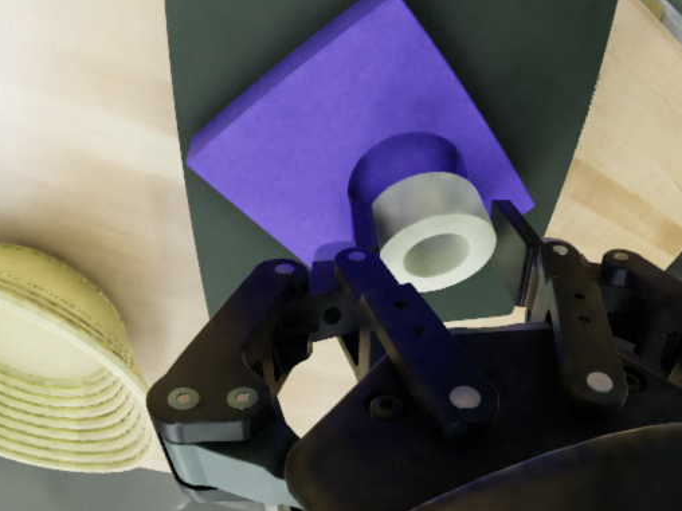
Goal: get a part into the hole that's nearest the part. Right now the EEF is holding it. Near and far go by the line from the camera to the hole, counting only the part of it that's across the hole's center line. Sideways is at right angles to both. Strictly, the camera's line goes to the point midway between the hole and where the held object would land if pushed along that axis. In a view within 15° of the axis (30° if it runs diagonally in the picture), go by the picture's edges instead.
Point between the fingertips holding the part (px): (429, 224)
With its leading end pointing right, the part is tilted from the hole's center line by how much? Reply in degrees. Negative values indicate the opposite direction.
4
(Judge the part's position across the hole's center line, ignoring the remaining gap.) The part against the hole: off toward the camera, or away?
away
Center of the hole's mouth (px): (409, 186)
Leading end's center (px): (423, 214)
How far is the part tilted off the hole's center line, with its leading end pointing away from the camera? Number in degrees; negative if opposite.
-9
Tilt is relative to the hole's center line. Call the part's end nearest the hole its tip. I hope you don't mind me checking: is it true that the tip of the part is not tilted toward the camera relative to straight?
No
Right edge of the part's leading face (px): (478, 193)
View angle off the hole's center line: 38°
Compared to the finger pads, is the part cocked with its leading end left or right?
Left
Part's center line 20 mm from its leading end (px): (437, 257)
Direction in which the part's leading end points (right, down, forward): [-0.14, -0.74, 0.65]
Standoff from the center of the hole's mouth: 8 mm
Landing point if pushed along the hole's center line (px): (417, 201)
